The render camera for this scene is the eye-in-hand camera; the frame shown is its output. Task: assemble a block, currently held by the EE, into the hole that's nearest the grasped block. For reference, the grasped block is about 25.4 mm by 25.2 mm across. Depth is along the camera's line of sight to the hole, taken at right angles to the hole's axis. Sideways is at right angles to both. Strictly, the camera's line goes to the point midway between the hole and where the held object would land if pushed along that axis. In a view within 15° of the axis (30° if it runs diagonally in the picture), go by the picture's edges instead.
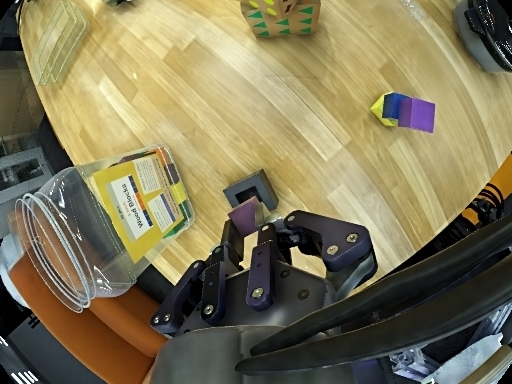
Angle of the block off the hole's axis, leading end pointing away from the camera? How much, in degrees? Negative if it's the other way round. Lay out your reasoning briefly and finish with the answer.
If it were straight, the block would be seen about 27° from end-on
It's seen about 15° from end-on
Its tail end leans 27 - 15 = 12° closer to the camera, so its leading end points farther from the camera
=> 12
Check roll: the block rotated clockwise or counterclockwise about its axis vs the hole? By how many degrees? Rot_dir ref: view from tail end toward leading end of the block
4 degrees counterclockwise
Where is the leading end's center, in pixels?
[250, 213]
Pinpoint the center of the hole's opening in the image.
[249, 200]
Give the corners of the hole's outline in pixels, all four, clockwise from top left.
[234, 194], [254, 185], [265, 206], [245, 214]
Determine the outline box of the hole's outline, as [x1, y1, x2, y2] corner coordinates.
[234, 185, 265, 214]
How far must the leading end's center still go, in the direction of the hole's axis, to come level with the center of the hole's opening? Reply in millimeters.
Can't tell exactly from this far: probably 20 to 44 mm. A closer look would settle it.
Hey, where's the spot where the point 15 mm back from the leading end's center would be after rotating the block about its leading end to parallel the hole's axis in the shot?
[247, 219]
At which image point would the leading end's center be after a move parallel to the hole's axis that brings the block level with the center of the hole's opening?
[257, 201]
